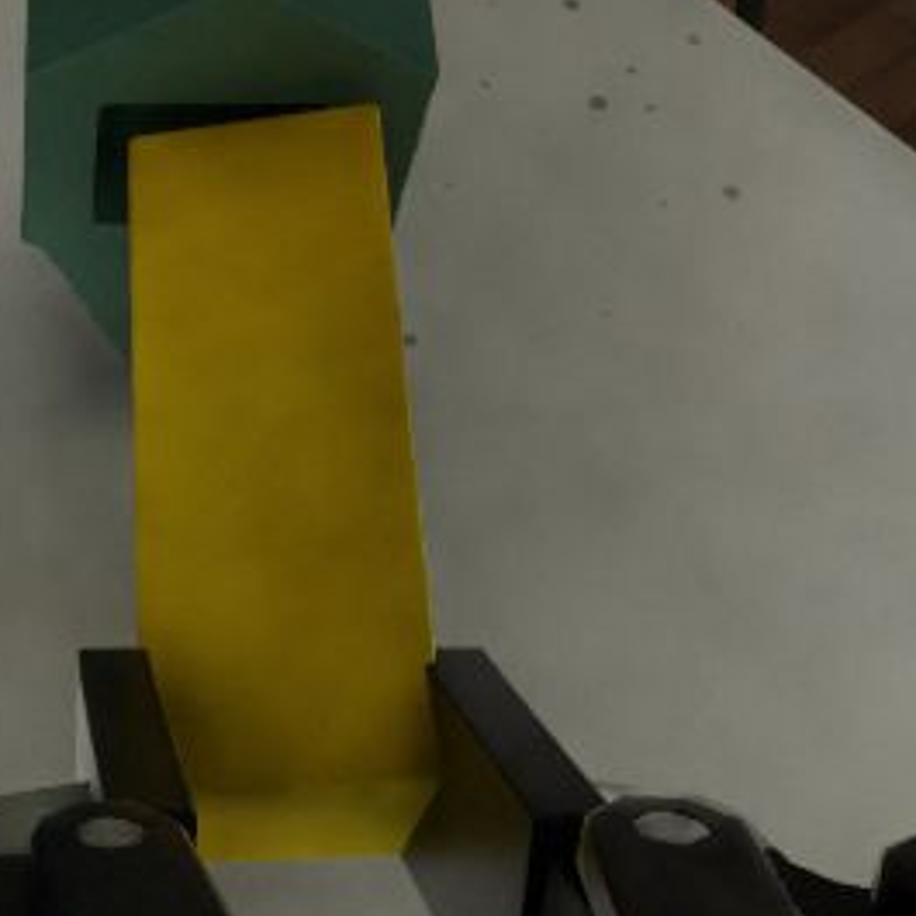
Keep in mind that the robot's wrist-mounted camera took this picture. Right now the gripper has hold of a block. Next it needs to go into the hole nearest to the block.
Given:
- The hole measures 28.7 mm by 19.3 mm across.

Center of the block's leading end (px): [255, 174]
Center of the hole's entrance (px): [217, 166]
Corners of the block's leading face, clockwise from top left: [127, 133], [378, 97], [377, 213], [144, 243]
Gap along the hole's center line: 2.3 mm
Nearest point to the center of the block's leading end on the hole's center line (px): [217, 181]
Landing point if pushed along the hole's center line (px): [254, 159]
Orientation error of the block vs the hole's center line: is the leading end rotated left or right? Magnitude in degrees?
0 degrees
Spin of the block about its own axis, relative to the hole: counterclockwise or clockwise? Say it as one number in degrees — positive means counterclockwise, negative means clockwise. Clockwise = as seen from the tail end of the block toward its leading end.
11
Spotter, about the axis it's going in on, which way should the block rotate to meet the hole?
Clockwise
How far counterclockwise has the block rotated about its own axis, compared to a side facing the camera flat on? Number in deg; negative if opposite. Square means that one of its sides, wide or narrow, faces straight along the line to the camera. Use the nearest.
1
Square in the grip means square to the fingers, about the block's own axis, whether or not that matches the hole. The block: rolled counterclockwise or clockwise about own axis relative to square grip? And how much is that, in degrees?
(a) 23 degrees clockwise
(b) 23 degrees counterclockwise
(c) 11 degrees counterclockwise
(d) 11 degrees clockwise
c
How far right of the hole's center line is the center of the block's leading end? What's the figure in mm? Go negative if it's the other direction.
4.3
